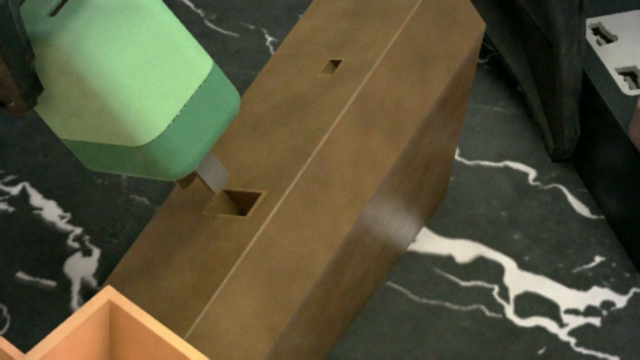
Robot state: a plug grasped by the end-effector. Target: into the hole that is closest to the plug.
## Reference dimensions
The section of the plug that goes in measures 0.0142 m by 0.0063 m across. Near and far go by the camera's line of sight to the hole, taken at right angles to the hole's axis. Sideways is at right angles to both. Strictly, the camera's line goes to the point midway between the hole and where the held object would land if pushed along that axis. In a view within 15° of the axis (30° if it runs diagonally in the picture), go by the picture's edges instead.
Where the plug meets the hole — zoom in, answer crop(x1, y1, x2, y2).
crop(30, 50, 270, 290)
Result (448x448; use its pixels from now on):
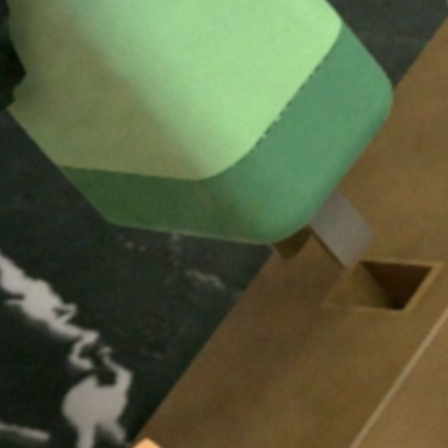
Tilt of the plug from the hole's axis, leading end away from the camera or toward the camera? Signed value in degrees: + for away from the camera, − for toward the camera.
1
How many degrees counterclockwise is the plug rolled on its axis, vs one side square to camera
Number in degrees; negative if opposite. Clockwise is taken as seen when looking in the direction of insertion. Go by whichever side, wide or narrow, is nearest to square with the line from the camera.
24
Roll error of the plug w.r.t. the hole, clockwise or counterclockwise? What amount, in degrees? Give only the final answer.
Clockwise, 1°
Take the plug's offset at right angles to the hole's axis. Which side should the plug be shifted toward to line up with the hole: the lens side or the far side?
the lens side
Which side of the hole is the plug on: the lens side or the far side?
the far side
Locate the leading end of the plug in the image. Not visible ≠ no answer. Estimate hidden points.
[330, 250]
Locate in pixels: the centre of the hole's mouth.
[380, 285]
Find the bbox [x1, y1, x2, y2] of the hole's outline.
[329, 260, 433, 310]
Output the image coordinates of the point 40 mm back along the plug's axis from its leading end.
[138, 27]
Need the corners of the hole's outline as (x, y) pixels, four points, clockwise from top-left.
[359, 260], [433, 266], [402, 310], [329, 302]
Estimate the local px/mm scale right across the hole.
7.9
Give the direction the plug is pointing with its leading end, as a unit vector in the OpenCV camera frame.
[0.53, 0.66, 0.53]
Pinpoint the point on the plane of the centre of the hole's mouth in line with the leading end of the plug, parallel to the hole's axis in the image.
[359, 282]
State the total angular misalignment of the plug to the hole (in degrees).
1°
